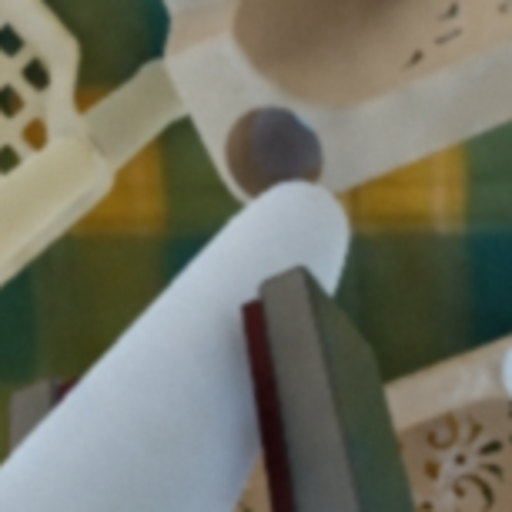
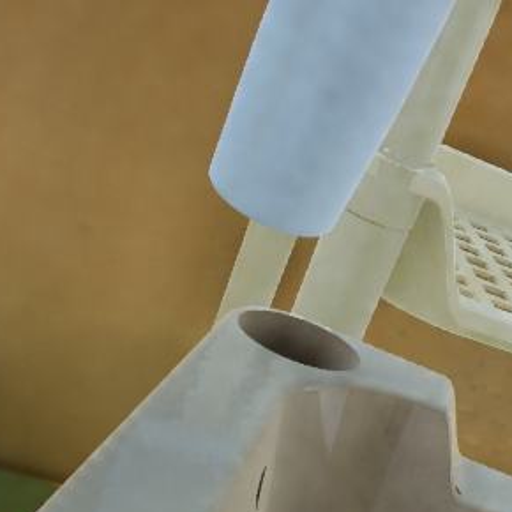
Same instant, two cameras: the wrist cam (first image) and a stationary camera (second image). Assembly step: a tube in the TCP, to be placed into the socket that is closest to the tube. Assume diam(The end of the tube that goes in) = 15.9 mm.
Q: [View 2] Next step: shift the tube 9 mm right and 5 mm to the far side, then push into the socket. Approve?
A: No. Tilt the tube's rear end 4° left and 10° to the far side, pivoting on its leading end. Then make that move, and push it straight in.
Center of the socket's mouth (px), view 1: [273, 155]
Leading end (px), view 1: [298, 232]
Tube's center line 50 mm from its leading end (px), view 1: [225, 341]
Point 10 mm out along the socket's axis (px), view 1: [254, 177]
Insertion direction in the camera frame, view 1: [0.23, -0.16, 0.96]
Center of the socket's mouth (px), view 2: [300, 340]
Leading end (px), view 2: [271, 200]
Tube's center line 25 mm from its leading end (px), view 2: [360, 5]
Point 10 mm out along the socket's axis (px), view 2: [327, 271]
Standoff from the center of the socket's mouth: 17 mm
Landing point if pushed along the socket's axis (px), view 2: [225, 325]
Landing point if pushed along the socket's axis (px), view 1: [327, 191]
